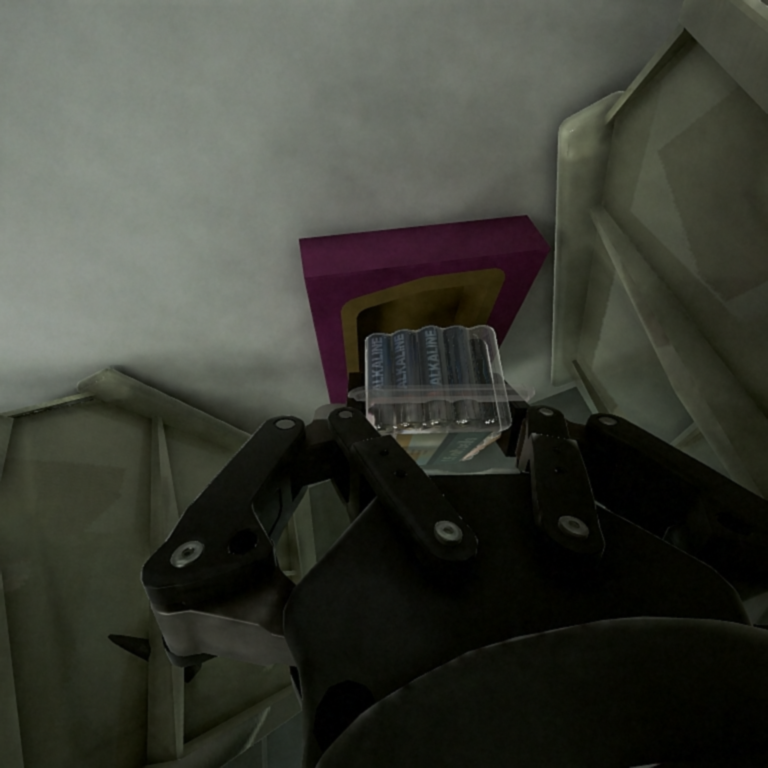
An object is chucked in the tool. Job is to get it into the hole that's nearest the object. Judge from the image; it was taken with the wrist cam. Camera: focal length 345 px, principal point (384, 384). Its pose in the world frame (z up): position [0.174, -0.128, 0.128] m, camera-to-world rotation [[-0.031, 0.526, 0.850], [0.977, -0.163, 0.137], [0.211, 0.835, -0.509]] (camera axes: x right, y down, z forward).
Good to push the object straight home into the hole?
No. Swing the object's rear end 12.1° right and 4.4° closer to the camera, pivoting on its leading end. Then slide it straight in.
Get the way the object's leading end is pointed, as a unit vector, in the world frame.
[-0.13, 0.18, -0.98]
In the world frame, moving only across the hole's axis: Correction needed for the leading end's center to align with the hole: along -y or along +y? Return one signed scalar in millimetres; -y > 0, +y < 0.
-0.4
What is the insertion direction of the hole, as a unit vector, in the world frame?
[0.00, 0.00, -1.00]
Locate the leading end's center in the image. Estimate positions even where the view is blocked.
(421, 361)
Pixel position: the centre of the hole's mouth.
(415, 342)
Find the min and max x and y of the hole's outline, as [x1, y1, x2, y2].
[357, 285, 485, 386]
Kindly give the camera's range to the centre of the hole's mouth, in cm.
17.9 cm
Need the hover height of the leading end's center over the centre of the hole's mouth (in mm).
12.4 mm
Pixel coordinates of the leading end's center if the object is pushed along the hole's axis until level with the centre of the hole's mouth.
(415, 341)
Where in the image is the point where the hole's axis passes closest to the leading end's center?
(422, 362)
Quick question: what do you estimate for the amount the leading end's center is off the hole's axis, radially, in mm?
0.9 mm
